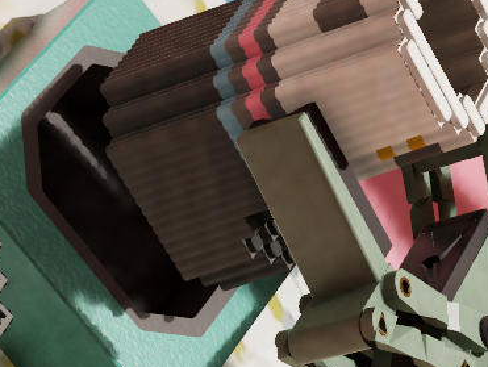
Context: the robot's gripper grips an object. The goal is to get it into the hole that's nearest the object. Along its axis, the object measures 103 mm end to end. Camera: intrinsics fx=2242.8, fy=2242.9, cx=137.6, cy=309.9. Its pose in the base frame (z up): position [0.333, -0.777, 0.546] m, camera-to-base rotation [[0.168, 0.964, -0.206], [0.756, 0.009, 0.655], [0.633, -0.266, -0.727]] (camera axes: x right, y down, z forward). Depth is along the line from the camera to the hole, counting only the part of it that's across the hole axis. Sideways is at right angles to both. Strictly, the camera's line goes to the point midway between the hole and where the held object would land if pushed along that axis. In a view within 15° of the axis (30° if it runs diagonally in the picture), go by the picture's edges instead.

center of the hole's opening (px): [143, 190]
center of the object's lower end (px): [183, 162]
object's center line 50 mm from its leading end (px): [316, 117]
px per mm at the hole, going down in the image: 3.2
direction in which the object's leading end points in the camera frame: [-0.78, 0.23, 0.58]
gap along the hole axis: 18.9 mm
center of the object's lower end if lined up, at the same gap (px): [181, 172]
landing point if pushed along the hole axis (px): [144, 181]
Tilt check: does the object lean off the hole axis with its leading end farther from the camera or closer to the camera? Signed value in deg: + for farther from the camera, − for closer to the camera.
-11
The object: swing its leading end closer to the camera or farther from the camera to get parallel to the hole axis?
farther
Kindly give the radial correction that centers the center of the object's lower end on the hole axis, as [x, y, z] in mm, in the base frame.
[3.3, -1.4, 0.0]
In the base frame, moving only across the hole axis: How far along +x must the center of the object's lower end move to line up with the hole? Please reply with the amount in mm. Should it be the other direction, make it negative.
3.3
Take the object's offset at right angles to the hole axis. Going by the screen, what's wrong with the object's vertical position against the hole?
It's high
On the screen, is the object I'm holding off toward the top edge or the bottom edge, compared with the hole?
top
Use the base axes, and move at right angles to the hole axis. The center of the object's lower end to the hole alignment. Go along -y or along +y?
-y
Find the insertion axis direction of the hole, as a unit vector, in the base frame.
[0.00, 0.00, -1.00]
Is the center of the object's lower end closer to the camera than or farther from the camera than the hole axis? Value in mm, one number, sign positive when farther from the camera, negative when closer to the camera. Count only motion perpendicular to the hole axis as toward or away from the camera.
2.5
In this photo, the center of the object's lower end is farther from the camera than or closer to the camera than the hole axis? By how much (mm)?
farther, 2.5 mm
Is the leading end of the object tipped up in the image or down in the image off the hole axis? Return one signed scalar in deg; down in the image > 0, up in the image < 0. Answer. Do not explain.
-6
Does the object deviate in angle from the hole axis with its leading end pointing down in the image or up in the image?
up
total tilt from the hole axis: 12°
